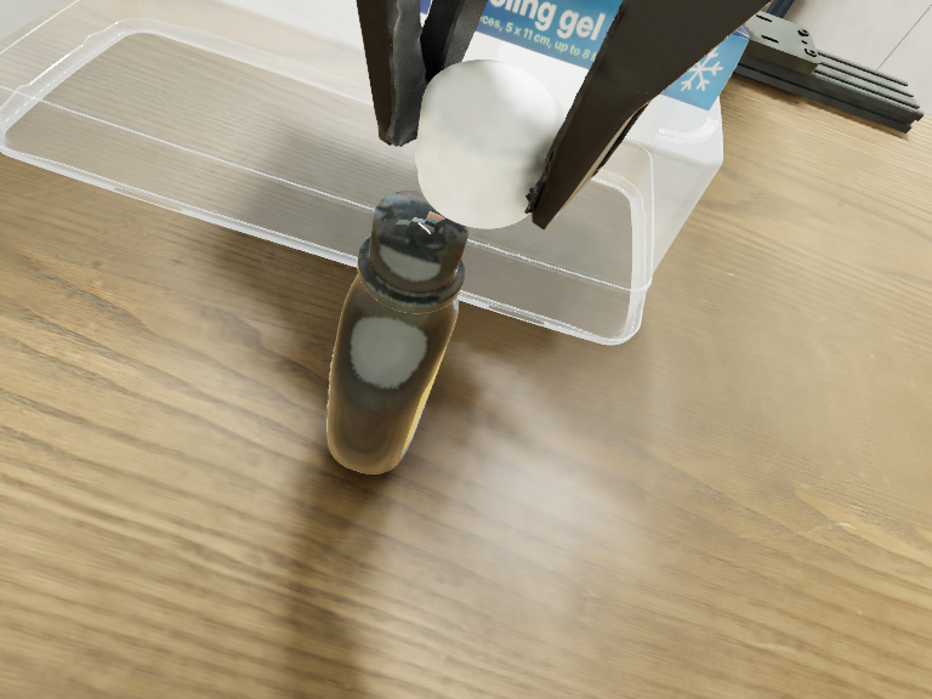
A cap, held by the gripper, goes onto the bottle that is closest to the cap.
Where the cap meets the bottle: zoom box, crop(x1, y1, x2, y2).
crop(300, 20, 630, 350)
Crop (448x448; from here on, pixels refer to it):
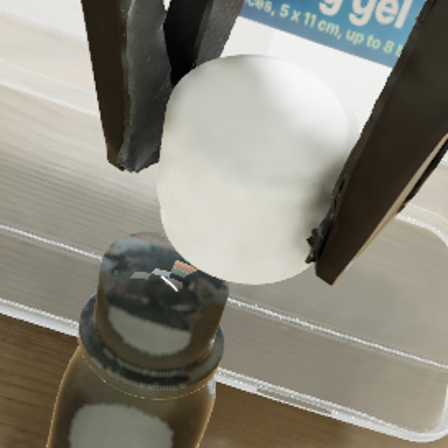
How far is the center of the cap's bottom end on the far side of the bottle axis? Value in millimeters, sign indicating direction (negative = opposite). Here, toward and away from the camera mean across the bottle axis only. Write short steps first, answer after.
Leading end at [245, 218], bottle at [166, 275]
Gap along the axis ≈ 15.8 mm
Pushed straight on, it lands at [224, 285]
Its miss has a component of 7.1 px away from the camera
Scale that way ≈ 3.67 px/mm
Offset = 7.1 / 3.67 = 1.9 mm
Answer: 1.9
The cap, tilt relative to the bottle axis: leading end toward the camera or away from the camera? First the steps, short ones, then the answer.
If it were straight, the cap would be seen about 53° from end-on
It's seen about 44° from end-on
Its tail end leans 53 - 44 = 9° toward the camera, so its leading end points away from the camera
Answer: away
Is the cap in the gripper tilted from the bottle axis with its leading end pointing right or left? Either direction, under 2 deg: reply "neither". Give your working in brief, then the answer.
Leading end at [245, 218]
20 mm back along its center line: [264, 121]
If it were straight, that would be at [278, 112]
The difference has a component of 11.9 px left
At about 6.71 px/mm, that's 11.9 / 6.71 = 1.8 mm
Its tail end leans asin(1.8 / 20) = 5° that way, so its leading end points right
Answer: right
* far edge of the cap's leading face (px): [258, 159]
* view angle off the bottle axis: 48 deg
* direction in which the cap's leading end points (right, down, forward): [-0.12, 0.45, 0.88]
